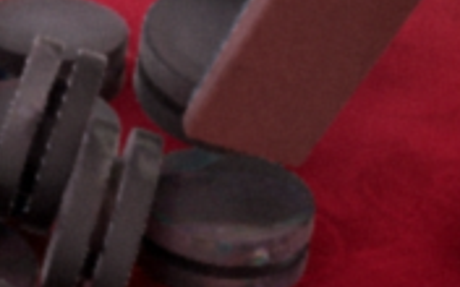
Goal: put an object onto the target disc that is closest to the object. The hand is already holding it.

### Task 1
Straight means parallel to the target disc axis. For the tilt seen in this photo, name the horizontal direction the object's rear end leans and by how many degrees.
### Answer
Right, 3°
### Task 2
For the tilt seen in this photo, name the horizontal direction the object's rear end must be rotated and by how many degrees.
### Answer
Left, 3°
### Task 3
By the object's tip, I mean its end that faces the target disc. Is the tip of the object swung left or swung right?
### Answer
It's swung left.
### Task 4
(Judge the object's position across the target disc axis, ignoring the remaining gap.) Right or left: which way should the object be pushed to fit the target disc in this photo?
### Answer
It should be pushed to the right.
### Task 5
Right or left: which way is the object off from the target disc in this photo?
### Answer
It's off to the left.
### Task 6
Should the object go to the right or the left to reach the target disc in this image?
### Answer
The right
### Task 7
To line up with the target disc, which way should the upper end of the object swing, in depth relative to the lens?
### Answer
Away from the lens
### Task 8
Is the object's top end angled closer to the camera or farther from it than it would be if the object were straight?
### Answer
It's angled closer to the camera.
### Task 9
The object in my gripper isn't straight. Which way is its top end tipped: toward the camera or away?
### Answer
Toward the camera.
